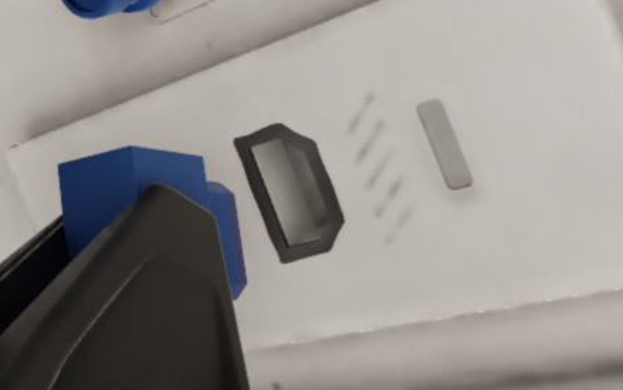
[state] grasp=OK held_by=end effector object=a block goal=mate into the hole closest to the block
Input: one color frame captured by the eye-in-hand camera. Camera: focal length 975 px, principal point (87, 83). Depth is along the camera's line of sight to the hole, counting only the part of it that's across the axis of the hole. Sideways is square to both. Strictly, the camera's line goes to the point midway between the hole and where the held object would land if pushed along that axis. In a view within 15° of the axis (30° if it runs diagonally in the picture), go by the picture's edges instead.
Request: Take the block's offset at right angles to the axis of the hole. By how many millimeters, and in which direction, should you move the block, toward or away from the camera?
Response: 4 mm away from the camera

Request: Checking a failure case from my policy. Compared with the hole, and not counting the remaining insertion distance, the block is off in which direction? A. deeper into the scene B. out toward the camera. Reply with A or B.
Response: B

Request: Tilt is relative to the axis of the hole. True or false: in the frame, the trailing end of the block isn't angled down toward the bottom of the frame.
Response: True
